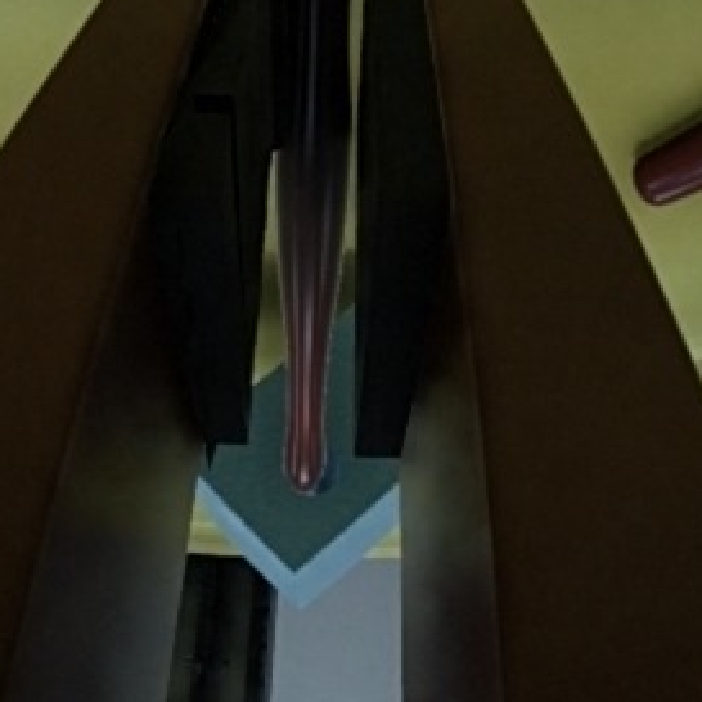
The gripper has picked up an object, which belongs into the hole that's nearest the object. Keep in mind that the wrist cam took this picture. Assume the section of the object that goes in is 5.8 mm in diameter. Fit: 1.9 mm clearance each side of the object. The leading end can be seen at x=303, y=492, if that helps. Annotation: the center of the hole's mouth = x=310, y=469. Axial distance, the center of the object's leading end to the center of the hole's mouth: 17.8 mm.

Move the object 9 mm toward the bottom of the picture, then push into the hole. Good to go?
No. That move goes the wrong way. Swing the object's rear end 19 degrees toward the bottom of the picture, pivoting on its leading end. Shift the object 9 mm toward the top of the picture. Then slide it straight in.
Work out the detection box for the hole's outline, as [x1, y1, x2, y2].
[282, 444, 339, 494]
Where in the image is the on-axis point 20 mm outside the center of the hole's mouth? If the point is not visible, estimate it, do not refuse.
x=310, y=433
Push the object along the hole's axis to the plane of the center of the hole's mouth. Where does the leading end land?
x=304, y=518
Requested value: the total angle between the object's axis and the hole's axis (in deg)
19
